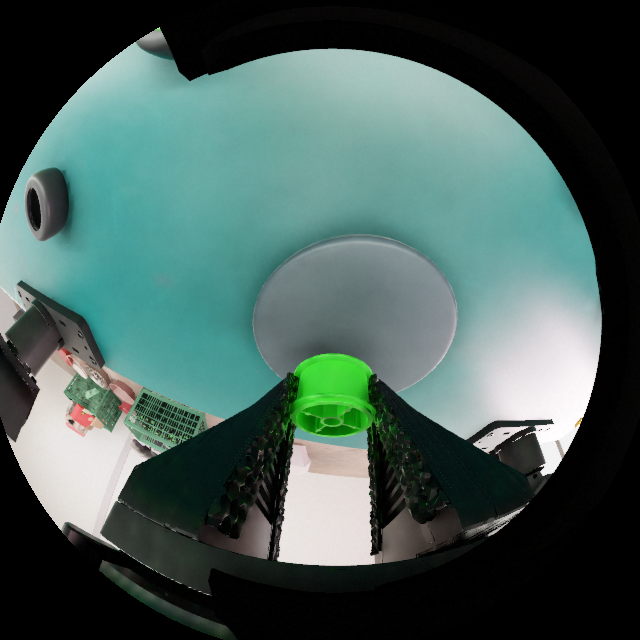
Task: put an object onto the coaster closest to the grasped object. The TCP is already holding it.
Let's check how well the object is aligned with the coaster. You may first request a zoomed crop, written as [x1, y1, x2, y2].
[200, 140, 590, 530]
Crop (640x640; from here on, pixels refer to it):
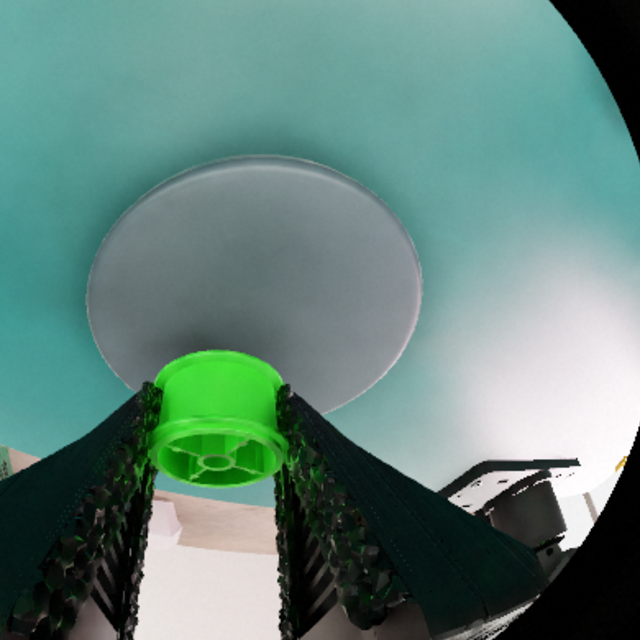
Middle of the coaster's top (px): (258, 339)
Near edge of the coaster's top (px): (258, 212)
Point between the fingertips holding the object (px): (217, 404)
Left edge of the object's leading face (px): (156, 390)
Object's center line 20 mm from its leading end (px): (216, 456)
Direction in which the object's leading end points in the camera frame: [0.07, -0.62, 0.78]
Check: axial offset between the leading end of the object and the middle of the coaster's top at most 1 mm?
No
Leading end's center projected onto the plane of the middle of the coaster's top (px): (220, 348)
